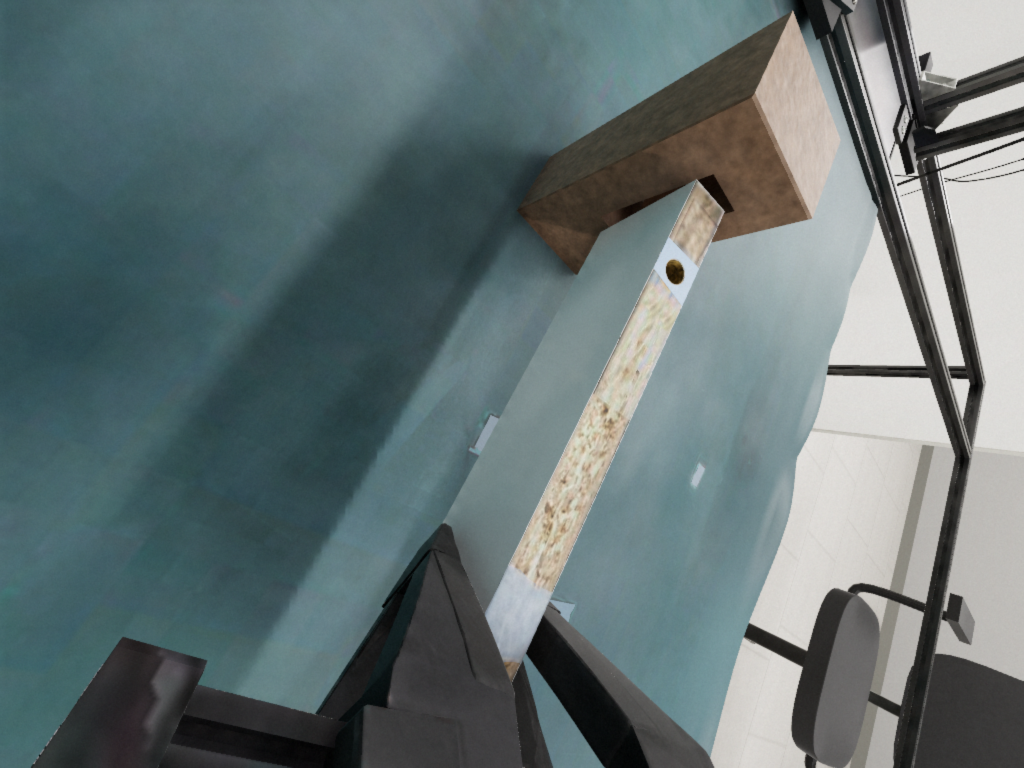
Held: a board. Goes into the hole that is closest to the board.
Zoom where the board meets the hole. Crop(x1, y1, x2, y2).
crop(390, 0, 970, 580)
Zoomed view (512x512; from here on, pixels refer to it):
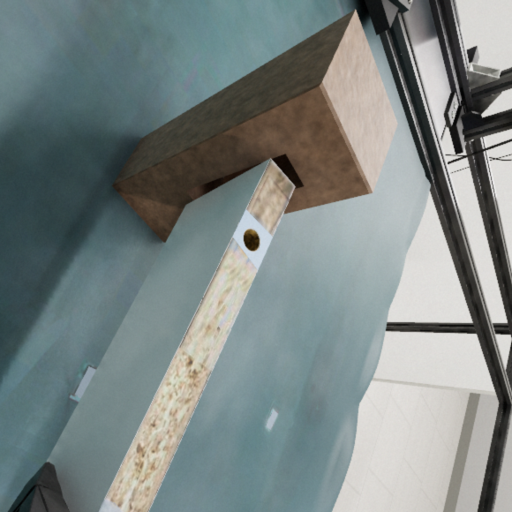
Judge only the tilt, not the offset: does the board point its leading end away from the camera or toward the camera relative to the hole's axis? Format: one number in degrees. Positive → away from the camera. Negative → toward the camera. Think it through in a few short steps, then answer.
Leading end at (234, 196)
50 mm back along its center line: (189, 285)
If it were straight, that would be at (190, 285)
The difference has a component of 0.9 px away from the camera
At about 1.17 px/mm, that's 0.9 / 1.17 = 0.8 mm
Its rear end leans asin(0.8 / 50) = 1° that way, so its leading end points toward the camera
Final answer: -1
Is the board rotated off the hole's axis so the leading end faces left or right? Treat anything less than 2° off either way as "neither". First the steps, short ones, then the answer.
Leading end at (234, 196)
50 mm back along its center line: (189, 285)
If it were straight, that would be at (190, 285)
The difference has a component of 0.6 px left
At about 2.4 px/mm, that's 0.6 / 2.4 = 0.2 mm
Its rear end leans asin(0.2 / 50) = 0° that way
Final answer: neither
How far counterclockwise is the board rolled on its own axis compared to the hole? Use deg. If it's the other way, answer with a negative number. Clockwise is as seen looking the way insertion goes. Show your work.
Across its leading end, its midline runs from (222, 184) to (245, 208)
Matched to the hole, that would run from (224, 183) to (243, 209)
So it's rolled about 9° counterclockwise
Final answer: 9
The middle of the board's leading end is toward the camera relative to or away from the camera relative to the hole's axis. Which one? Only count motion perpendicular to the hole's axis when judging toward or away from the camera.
toward
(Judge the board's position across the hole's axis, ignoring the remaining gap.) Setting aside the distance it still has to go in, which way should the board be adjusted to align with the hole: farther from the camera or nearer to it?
Farther
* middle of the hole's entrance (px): (239, 188)
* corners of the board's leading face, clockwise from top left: (185, 204), (270, 158), (295, 186), (207, 225)
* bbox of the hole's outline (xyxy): [185, 153, 304, 214]
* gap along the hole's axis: 6.9 mm
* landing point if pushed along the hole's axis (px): (239, 185)
